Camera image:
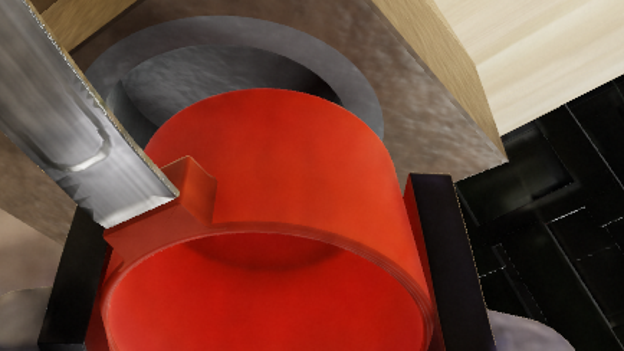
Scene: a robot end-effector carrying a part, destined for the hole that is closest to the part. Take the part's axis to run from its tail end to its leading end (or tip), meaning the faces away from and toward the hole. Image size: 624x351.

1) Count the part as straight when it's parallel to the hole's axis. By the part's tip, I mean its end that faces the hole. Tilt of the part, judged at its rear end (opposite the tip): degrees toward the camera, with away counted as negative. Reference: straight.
8°
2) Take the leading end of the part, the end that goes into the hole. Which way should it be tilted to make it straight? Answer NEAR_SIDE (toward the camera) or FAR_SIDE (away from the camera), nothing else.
NEAR_SIDE
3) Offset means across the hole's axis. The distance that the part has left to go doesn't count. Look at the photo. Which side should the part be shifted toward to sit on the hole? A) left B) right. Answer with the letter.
A
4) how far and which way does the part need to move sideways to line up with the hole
8.9 mm left
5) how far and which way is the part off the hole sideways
8.9 mm right
